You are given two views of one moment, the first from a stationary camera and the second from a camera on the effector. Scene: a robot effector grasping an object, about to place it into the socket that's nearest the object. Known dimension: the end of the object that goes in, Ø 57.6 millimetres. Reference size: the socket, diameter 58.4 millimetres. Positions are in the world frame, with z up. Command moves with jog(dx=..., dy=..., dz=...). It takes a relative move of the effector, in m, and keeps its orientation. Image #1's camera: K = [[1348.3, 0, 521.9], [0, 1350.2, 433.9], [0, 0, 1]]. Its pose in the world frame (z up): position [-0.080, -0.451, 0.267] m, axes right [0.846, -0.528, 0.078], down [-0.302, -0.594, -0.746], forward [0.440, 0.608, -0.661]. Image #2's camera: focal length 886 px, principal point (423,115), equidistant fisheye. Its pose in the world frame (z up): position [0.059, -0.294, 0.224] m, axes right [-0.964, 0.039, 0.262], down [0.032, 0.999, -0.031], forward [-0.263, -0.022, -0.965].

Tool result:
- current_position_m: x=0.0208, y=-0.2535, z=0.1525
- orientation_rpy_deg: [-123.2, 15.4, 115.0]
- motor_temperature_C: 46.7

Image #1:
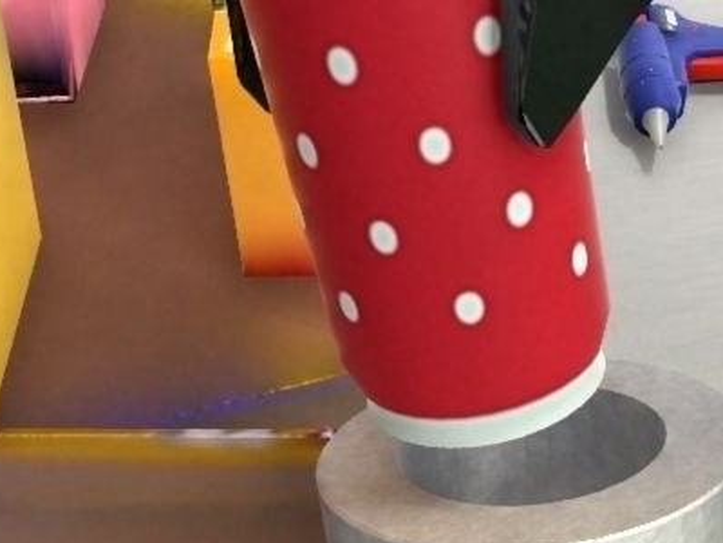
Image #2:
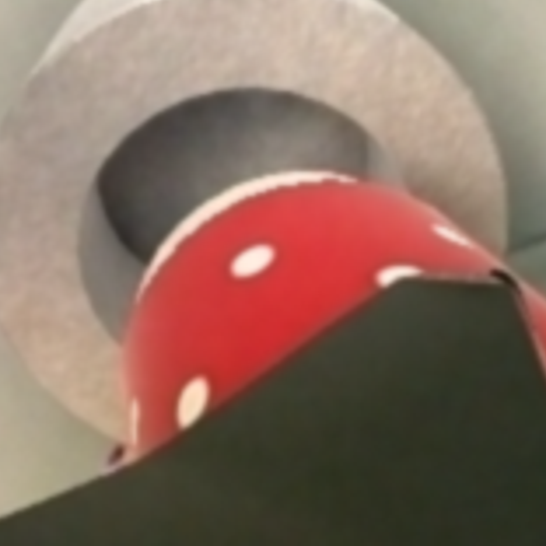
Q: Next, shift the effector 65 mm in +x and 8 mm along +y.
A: jog(dx=0.0650, dy=0.0080, dz=0.0000)
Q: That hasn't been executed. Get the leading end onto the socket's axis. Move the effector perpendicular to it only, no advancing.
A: jog(dx=0.0059, dy=-0.0060, dz=0.0021)
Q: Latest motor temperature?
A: 46.7 C
